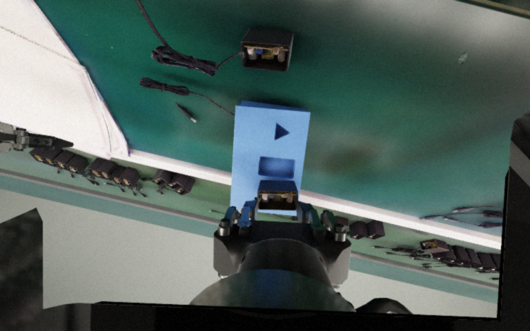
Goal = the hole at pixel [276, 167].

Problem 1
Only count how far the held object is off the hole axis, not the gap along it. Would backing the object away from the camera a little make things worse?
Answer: Yes

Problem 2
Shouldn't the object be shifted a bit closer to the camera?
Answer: Yes

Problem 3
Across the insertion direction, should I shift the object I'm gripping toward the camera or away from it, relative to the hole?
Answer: I should shift it toward the camera.

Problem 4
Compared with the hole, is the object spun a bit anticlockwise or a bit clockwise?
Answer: anticlockwise

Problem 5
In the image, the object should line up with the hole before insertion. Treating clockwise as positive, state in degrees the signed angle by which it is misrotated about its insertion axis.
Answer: -4.6°
